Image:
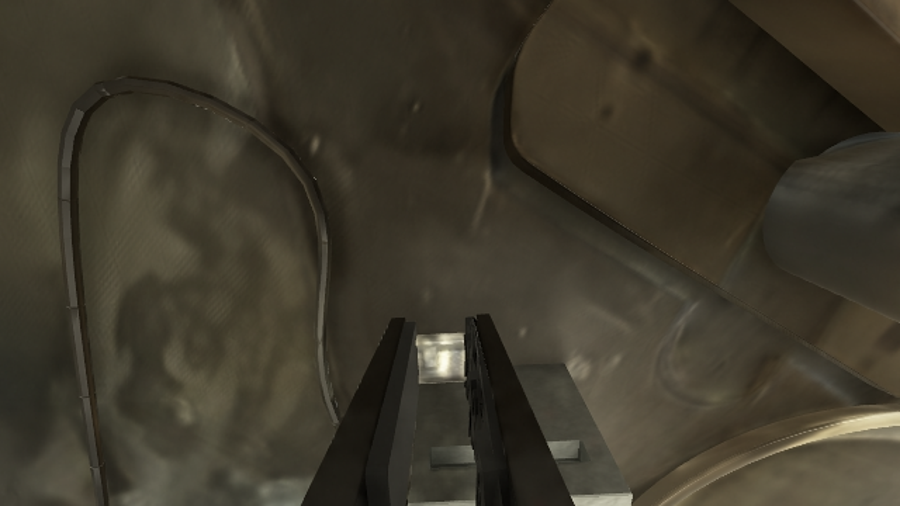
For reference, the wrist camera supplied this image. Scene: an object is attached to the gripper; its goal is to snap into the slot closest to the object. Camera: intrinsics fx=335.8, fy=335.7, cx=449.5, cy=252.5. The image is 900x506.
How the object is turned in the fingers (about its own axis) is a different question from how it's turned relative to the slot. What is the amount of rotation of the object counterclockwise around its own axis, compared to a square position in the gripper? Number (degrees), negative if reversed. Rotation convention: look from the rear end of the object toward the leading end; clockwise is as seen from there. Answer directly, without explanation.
1

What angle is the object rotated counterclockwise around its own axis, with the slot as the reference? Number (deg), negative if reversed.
1

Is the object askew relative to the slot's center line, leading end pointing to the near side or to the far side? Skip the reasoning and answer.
near side
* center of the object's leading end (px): (443, 379)
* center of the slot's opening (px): (458, 456)
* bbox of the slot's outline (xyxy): [427, 444, 489, 469]
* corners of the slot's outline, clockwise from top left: (428, 447), (486, 444), (489, 466), (427, 469)
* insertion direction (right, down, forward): [0.04, 0.94, 0.34]
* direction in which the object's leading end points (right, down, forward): [0.04, 0.97, 0.24]
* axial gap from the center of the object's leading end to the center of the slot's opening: 3.03 cm
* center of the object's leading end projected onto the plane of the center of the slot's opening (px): (447, 458)
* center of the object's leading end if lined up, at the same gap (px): (454, 377)
